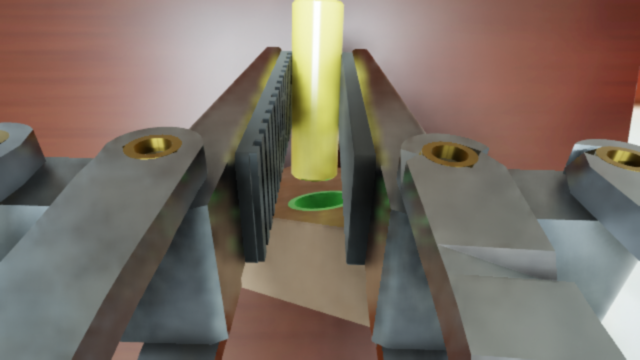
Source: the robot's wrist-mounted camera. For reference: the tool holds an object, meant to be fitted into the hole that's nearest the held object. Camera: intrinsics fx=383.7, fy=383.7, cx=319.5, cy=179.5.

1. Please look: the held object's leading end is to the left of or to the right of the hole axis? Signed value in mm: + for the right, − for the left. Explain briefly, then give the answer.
Leading end at [314, 179], hole at [322, 199]
Gap along the axis ≈ 6.8 mm
Pushed straight in, it lands at [316, 200]
Its miss has a component of 5.7 px to the left
Scale that way ≈ 3.22 px/mm
Offset = 5.7 / 3.22 = 1.8 mm
=> -1.8
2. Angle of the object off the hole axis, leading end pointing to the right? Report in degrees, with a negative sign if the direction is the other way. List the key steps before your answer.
Leading end at [314, 179]
30 mm back along its center line: [316, 78]
If it were straight, that would be at [302, 78]
The difference has a component of 13.7 px to the right
At about 3.48 px/mm, that's 13.7 / 3.48 = 3.9 mm
Its rear end leans asin(3.9 / 30) = 7° that way, so its leading end points to the left
=> -7
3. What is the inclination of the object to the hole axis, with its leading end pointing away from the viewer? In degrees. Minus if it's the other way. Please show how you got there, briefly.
If it were straight, the object would be seen about 78° from end-on
It's seen about 72° from end-on
Its rear end leans 78 - 72 = 6° toward the viewer, so its leading end points away from the viewer
=> 6
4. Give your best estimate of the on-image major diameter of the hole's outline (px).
56
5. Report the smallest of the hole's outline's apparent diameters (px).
15
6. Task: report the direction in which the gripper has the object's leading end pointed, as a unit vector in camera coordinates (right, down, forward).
[-0.03, 0.95, 0.31]
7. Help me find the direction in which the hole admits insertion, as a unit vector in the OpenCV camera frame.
[0.11, 0.97, 0.22]
